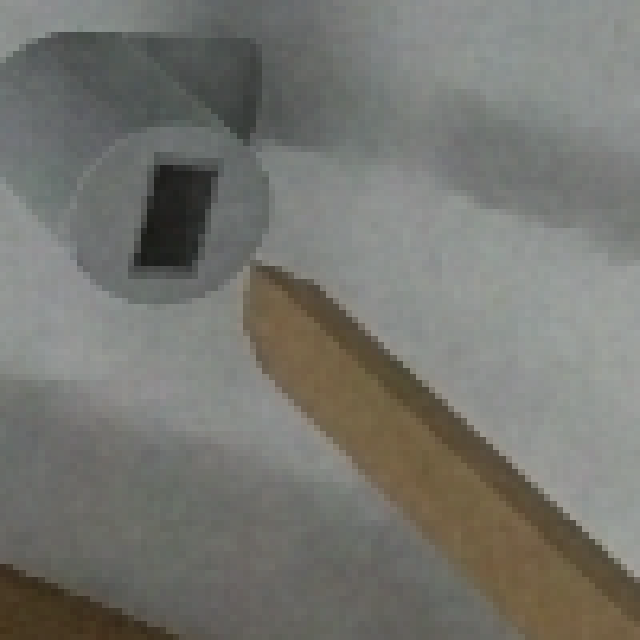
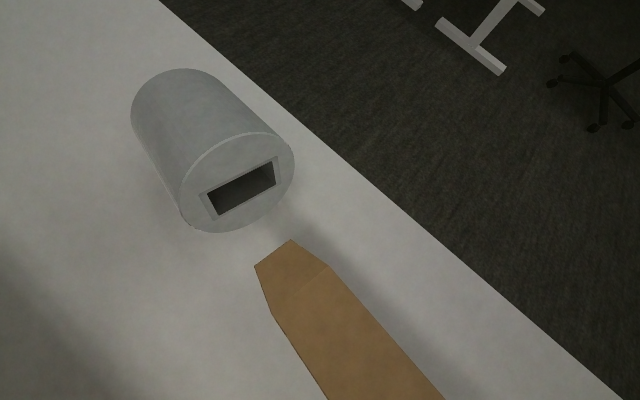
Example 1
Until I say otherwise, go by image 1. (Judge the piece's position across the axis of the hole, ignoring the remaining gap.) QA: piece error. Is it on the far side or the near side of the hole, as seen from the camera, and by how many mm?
Far side, 6.9 mm
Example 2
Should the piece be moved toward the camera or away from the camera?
toward the camera
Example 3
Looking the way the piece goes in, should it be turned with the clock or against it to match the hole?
With it
